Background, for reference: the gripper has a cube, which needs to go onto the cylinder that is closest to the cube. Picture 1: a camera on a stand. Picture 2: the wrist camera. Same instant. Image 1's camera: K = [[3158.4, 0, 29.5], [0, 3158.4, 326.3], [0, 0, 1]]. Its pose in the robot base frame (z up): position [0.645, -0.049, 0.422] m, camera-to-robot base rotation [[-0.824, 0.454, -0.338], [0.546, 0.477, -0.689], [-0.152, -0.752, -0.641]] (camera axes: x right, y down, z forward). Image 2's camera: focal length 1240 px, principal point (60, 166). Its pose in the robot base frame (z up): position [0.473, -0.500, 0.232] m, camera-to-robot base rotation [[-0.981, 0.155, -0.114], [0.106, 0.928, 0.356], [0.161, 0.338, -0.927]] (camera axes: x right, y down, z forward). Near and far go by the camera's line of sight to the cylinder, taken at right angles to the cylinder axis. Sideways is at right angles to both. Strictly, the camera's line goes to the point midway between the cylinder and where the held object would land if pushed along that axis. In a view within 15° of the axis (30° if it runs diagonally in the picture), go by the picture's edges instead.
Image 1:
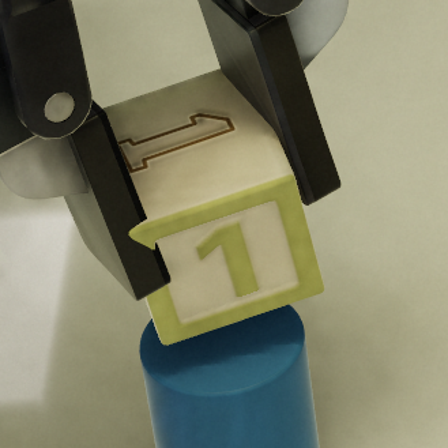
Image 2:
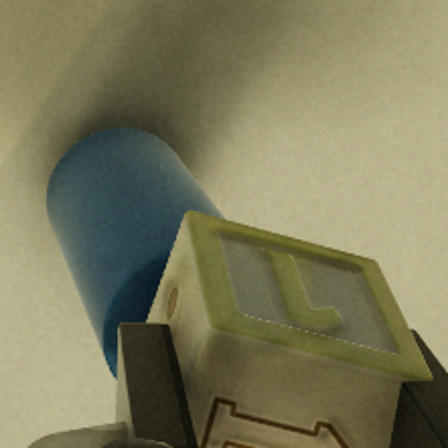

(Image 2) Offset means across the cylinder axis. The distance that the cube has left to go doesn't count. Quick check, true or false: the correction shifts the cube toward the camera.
False

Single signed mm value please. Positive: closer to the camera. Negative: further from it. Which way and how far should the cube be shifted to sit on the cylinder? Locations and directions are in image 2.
-3.1

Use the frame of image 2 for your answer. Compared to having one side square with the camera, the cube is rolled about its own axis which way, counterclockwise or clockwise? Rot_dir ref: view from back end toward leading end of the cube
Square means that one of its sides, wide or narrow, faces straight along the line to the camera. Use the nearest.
clockwise

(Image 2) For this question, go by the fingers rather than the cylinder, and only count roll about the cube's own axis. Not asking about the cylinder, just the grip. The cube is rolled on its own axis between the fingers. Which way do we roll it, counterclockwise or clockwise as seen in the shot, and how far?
Counterclockwise, 14°

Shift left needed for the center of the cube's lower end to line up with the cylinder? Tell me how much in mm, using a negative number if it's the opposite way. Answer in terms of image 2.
7.7

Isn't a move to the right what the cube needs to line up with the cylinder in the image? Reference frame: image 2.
No

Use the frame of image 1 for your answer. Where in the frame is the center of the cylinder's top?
(221, 338)

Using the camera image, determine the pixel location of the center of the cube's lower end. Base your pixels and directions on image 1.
(221, 261)

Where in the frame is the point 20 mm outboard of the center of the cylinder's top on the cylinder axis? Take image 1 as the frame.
(207, 249)

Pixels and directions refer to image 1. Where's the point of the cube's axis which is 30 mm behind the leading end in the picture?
(184, 142)

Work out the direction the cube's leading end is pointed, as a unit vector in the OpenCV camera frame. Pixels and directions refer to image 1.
[0.24, 0.65, 0.72]

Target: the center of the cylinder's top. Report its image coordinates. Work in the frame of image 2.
(194, 332)

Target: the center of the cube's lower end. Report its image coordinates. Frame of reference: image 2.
(248, 322)

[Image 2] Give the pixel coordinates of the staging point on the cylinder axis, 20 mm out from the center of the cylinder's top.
(231, 398)

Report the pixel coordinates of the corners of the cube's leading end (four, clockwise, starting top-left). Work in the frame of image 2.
(185, 206), (380, 255), (305, 427), (121, 385)

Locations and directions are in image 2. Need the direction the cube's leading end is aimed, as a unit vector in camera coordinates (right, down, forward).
[-0.02, -0.41, 0.91]

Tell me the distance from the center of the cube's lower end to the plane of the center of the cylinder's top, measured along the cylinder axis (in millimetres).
10.3 mm

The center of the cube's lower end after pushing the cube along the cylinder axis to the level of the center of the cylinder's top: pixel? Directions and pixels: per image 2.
(228, 291)

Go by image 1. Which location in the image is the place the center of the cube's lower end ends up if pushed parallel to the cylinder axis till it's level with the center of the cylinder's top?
(227, 306)

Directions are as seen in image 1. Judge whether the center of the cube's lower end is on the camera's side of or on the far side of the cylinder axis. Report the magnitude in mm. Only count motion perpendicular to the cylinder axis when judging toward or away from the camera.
far side, 8.1 mm

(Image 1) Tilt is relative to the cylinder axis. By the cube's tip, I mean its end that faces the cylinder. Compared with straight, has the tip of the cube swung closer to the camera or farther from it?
farther

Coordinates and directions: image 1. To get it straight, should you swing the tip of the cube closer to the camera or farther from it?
closer

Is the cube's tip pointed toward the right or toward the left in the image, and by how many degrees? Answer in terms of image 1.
Toward the right, 6°

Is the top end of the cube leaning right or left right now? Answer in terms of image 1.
Left
